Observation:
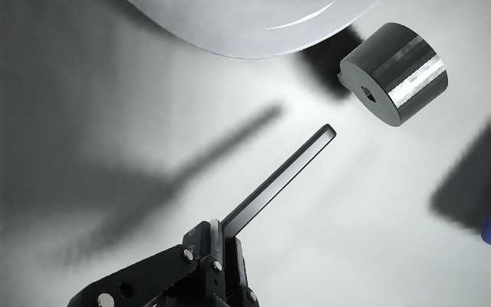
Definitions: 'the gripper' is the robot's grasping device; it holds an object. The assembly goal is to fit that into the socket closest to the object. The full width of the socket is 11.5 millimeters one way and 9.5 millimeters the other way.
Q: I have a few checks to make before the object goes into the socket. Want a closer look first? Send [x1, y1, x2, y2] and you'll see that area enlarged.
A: [260, 50, 400, 190]
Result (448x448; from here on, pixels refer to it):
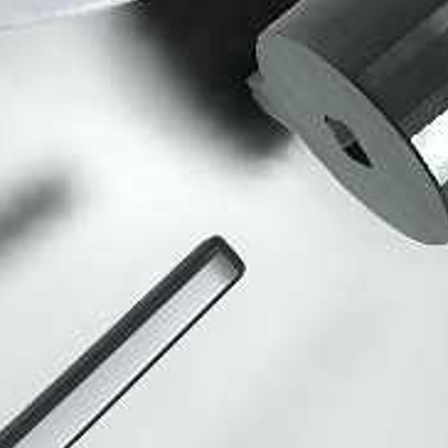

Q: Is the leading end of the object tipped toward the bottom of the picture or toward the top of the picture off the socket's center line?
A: Up

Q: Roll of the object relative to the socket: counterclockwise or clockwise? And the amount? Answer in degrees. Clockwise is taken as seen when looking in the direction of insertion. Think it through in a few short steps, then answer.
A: Across its leading end, its midline runs from [217, 231] to [246, 267]
Matched to the socket, that would run from [220, 232] to [243, 266]
So it's rolled about 14° counterclockwise
So: Counterclockwise, 14°

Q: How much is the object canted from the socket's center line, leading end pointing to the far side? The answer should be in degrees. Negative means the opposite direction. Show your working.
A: If it were straight, the object would be seen about 83° from end-on
It's seen about 74° from end-on
Its back end leans 83 - 74 = 9° to the near side, so its leading end points to the far side
So: 9

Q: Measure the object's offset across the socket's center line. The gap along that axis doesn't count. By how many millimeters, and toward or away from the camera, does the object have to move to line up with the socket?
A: 2.5 mm away from the camera.

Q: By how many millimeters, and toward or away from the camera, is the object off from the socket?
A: 2.5 mm toward the camera.

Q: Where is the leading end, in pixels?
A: [232, 249]

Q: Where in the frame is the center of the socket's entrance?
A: [347, 141]

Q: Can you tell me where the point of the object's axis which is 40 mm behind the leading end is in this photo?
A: [76, 398]

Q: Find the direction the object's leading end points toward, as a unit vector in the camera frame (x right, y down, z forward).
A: [0.72, -0.69, 0.03]

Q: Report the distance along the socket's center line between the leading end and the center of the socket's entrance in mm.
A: 28.8 mm

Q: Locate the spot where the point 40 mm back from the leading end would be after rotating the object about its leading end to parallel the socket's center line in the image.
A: [64, 385]

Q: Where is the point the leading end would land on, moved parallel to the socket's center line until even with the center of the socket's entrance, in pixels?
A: [358, 147]
